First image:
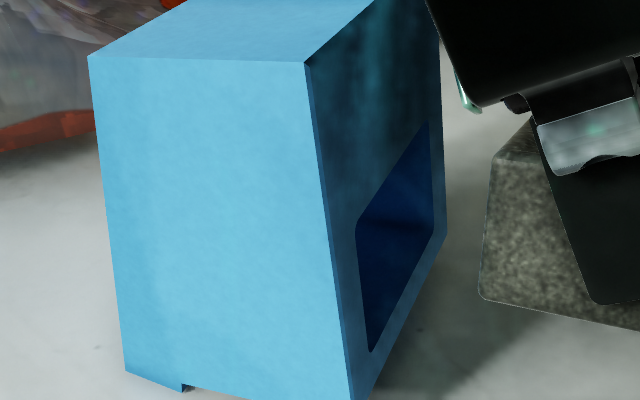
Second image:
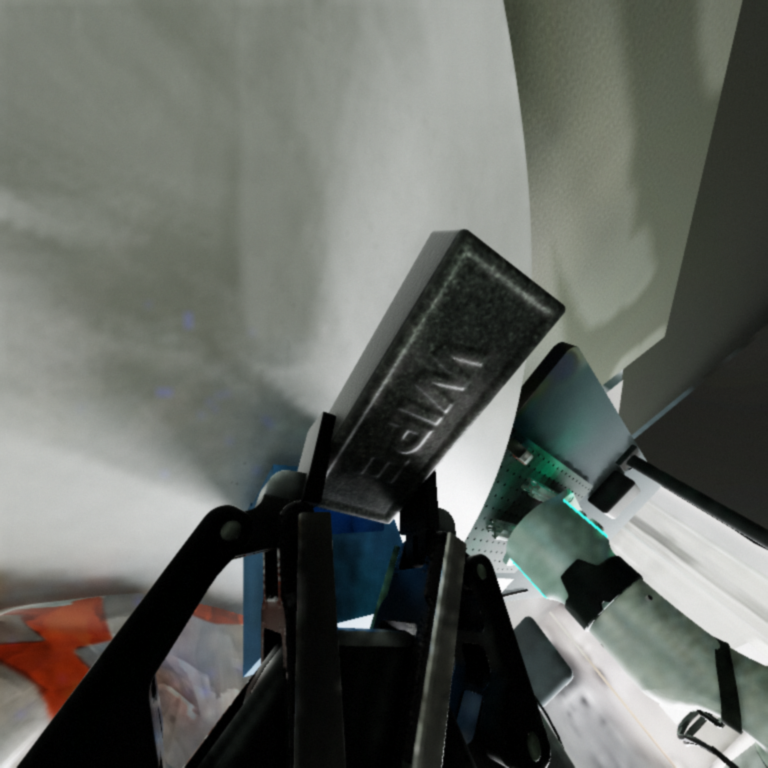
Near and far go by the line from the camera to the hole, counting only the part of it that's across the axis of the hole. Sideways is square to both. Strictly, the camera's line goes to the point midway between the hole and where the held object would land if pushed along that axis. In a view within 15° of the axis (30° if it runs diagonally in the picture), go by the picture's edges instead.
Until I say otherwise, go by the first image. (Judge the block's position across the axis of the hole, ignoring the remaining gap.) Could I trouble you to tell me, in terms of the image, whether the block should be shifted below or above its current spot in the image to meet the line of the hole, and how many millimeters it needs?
Below, 10.1 mm
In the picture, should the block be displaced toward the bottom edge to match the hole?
Yes
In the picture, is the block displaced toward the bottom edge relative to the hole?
No
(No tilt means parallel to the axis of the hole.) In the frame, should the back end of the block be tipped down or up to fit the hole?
up
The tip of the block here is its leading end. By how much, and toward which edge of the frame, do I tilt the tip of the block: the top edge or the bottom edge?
3.5° toward the bottom edge
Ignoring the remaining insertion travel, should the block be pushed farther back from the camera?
No.
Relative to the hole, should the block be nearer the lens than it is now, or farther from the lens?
Nearer
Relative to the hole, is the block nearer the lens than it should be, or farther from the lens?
Farther
